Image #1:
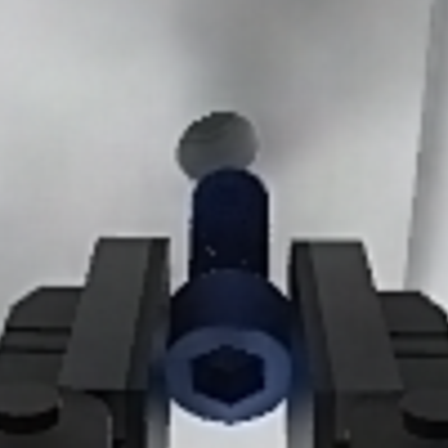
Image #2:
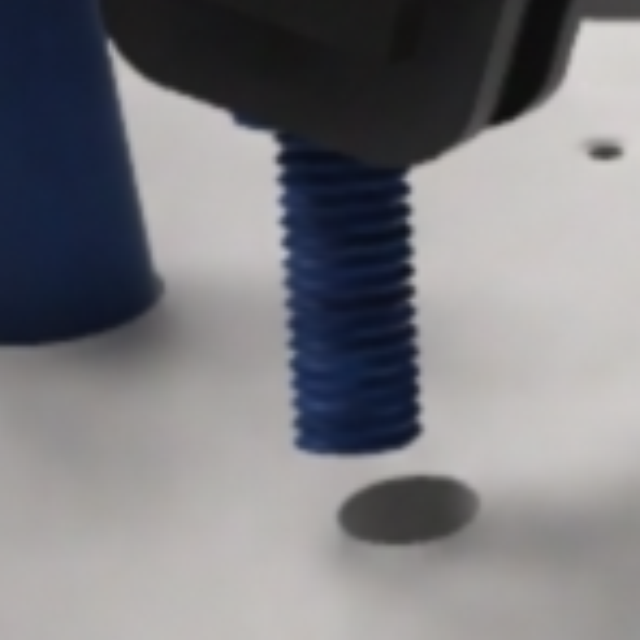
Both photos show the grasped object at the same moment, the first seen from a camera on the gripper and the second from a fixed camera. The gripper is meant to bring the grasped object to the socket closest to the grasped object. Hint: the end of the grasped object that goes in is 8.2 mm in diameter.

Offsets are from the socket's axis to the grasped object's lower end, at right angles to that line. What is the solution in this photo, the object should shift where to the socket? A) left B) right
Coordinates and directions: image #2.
B

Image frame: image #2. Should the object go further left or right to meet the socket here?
right

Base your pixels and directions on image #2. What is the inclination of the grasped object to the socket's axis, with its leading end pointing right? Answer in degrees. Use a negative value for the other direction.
-5

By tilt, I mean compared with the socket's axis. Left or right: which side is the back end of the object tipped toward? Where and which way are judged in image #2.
Right

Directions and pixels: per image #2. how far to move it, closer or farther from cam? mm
closer, 0.7 mm

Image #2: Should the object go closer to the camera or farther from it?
Closer

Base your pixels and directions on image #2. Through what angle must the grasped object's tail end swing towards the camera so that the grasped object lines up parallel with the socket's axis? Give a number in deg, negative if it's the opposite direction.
12

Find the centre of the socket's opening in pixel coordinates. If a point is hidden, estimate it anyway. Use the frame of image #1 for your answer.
(218, 148)

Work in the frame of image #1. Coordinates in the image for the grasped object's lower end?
(229, 195)

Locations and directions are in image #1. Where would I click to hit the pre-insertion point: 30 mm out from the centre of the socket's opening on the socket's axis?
(286, 330)

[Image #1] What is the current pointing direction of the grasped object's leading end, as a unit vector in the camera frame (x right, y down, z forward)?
[0.00, -0.60, 0.80]

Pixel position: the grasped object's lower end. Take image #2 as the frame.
(358, 440)

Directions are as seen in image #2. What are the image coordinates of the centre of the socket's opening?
(409, 508)

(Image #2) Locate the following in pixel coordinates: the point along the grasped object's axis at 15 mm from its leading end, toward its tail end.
(345, 208)

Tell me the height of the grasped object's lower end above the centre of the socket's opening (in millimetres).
5.0 mm

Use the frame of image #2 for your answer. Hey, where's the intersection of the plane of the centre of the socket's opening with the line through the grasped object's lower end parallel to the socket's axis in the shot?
(369, 508)

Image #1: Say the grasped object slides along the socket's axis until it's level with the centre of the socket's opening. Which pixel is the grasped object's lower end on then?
(219, 168)
